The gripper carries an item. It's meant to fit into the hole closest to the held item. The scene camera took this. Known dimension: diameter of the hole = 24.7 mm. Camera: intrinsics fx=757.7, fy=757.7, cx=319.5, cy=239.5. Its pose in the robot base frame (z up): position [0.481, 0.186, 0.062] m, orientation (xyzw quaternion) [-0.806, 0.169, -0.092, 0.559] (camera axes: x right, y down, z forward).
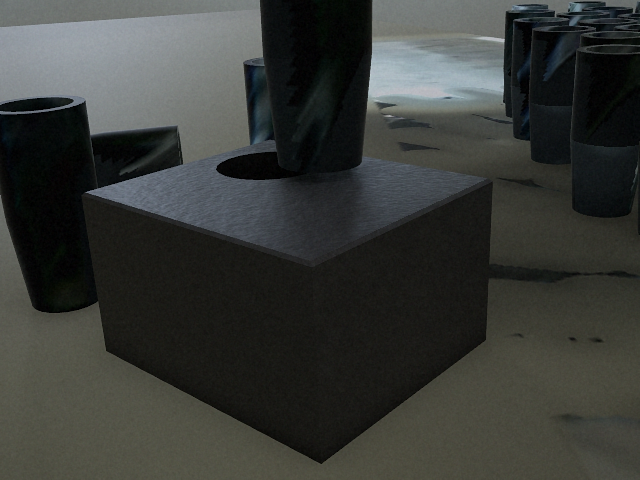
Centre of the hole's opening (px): x=269, y=164
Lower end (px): x=320, y=162
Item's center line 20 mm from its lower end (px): x=317, y=71
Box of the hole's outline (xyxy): [216, 151, 322, 180]
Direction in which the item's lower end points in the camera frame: [0.02, 0.94, 0.35]
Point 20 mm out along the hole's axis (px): x=263, y=78
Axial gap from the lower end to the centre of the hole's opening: 2.0 mm
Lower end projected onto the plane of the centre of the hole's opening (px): x=320, y=170
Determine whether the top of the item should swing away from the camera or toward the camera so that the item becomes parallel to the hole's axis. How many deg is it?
1° toward
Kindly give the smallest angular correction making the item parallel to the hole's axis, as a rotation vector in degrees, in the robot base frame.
[0, -1, 0]
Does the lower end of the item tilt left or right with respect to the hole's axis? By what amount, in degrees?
1° left
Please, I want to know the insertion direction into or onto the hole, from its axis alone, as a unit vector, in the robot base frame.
[0.00, 0.00, -1.00]
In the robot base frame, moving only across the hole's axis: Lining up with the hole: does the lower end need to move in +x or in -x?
-x
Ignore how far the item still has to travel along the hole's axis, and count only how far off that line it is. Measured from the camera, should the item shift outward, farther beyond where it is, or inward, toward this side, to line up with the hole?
Outward
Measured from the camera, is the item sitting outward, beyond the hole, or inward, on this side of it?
Inward
